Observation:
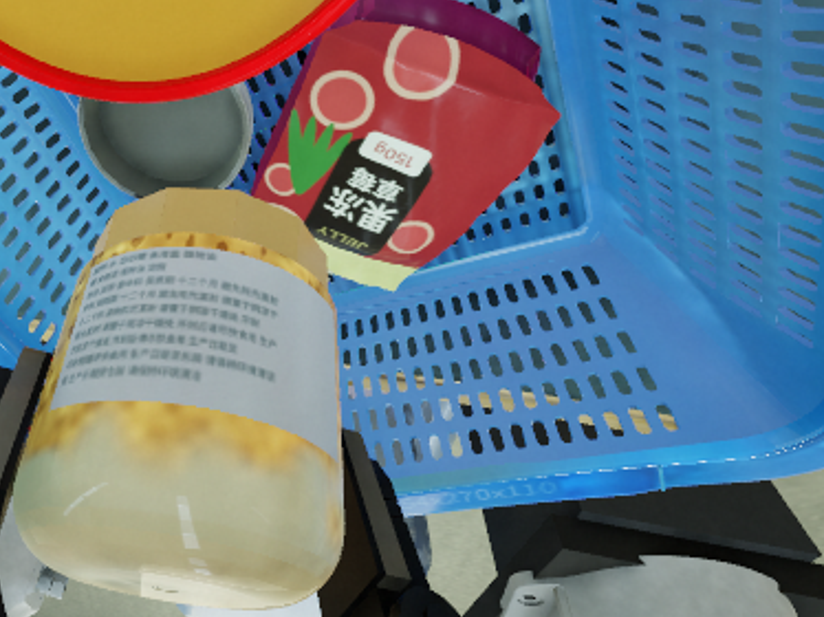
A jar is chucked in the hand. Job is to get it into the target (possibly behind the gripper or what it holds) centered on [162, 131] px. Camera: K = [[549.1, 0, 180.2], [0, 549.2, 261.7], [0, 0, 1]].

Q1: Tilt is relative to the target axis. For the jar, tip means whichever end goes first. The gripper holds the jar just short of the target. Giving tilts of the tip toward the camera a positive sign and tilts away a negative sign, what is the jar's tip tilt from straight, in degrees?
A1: +12.8°
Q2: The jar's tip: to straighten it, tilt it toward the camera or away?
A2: Away, by 12.8°.
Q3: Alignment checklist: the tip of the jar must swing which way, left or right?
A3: right
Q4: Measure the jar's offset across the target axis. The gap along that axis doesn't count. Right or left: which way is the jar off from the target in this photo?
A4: It's off to the right.
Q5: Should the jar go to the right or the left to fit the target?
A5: It should go to the left.
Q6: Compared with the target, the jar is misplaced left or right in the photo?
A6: Right
